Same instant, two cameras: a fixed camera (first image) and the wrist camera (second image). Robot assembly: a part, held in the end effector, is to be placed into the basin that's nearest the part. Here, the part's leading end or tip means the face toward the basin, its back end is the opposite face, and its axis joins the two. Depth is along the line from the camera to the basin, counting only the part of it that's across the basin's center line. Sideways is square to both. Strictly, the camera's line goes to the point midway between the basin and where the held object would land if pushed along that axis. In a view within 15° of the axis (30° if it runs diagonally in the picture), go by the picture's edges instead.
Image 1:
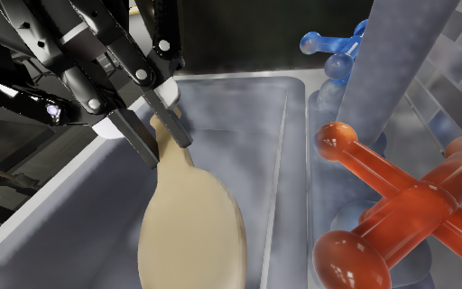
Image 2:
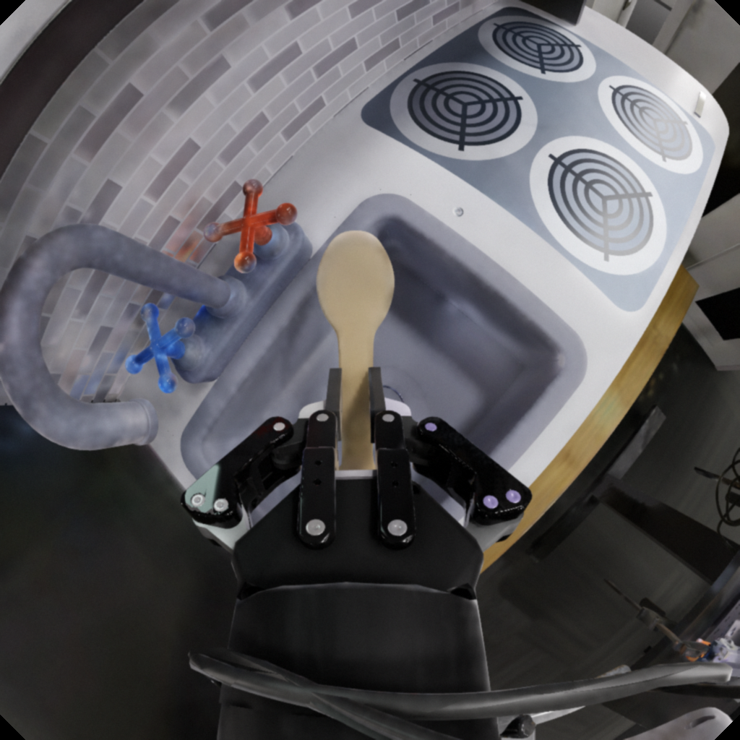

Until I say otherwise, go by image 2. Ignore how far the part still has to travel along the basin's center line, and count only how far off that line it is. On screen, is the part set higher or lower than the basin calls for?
higher
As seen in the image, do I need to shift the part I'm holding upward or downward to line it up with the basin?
downward
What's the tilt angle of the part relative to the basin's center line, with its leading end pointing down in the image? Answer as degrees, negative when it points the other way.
-9
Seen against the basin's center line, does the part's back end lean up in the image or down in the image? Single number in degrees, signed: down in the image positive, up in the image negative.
9
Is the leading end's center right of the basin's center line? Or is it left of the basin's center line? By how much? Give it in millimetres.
right, 3 mm
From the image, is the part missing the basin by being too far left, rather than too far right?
No
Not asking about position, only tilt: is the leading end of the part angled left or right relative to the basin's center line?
left
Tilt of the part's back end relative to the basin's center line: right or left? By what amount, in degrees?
right, 11°
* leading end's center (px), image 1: (175, 164)
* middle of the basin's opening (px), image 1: (182, 154)
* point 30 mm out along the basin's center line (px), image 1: (165, 127)
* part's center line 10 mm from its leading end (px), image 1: (165, 154)
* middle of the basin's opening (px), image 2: (360, 412)
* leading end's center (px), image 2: (360, 371)
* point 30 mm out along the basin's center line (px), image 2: (349, 417)
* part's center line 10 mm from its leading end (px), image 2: (360, 373)
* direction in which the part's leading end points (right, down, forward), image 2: [-0.02, -0.12, 0.99]
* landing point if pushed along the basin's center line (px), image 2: (366, 372)
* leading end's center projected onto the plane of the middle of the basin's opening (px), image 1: (185, 179)
